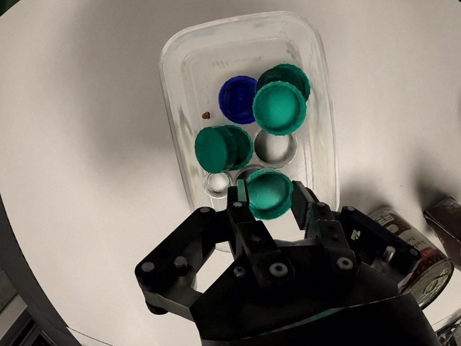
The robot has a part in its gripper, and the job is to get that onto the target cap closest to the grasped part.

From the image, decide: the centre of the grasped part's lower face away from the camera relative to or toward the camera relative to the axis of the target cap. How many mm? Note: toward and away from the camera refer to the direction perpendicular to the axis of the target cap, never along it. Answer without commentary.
Toward, 3.7 mm

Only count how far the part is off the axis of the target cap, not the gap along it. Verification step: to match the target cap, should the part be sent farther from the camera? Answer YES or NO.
YES
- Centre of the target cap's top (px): (254, 188)
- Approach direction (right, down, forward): [0.05, -0.30, 0.95]
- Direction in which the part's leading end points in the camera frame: [0.01, -0.34, 0.94]
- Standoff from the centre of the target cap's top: 20.6 mm
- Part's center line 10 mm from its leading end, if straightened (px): (268, 195)
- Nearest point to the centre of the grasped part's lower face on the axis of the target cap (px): (255, 197)
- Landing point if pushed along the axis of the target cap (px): (264, 182)
